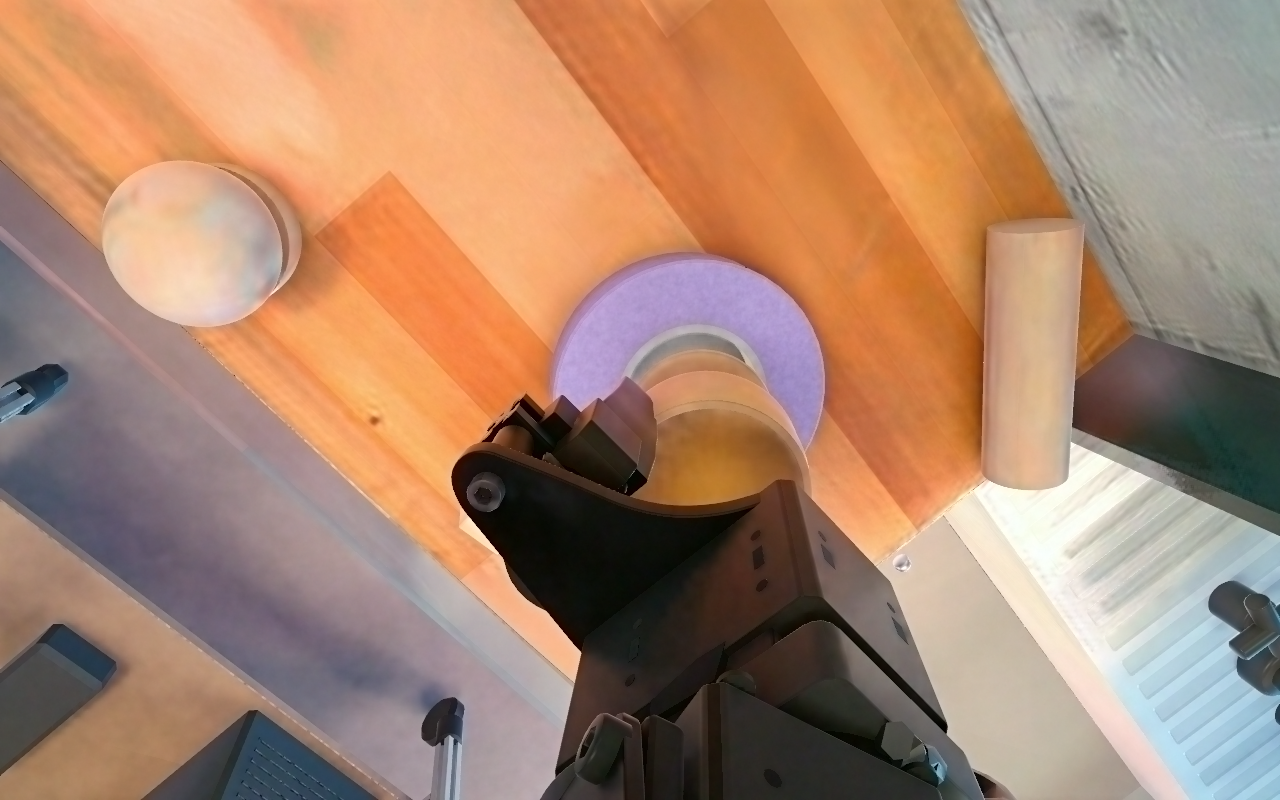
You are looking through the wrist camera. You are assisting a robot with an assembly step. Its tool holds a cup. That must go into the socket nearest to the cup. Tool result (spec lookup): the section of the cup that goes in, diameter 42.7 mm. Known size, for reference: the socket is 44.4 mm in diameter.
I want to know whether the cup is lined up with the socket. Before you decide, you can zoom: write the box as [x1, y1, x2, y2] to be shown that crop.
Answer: [550, 220, 840, 510]
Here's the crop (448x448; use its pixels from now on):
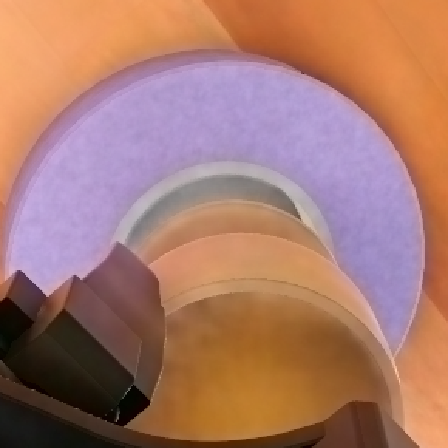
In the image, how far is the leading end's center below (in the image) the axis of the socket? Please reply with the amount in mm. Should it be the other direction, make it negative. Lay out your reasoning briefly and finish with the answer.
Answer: Leading end at (232, 309), socket at (220, 277)
Gap along the axis ≈ 25.7 mm
Pushed straight in, it lands at (202, 268)
Its miss has a component of 10.1 px toward the top of the picture
Scale that way ≈ 4.56 px/mm
Offset = 10.1 / 4.56 = 2.2 mm
=> -2.2
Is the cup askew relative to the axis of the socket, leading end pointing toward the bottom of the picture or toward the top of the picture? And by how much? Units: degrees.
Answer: 1 deg down
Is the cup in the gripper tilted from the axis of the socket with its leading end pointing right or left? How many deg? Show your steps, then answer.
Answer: Leading end at (232, 309)
50 mm back along its center line: (245, 414)
If it were straight, that would be at (311, 419)
The difference has a component of 64.4 px left
At about 6.43 px/mm, that's 64.4 / 6.43 = 10.0 mm
Its rear end leans asin(10.0 / 50) = 12° that way, so its leading end points right
=> 12 deg right
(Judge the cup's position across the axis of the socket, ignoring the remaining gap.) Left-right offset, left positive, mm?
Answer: 3.9 mm
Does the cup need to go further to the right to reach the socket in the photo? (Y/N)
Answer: Y
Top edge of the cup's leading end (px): (234, 199)
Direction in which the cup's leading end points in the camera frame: [0.03, -0.29, 0.96]
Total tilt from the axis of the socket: 12 deg
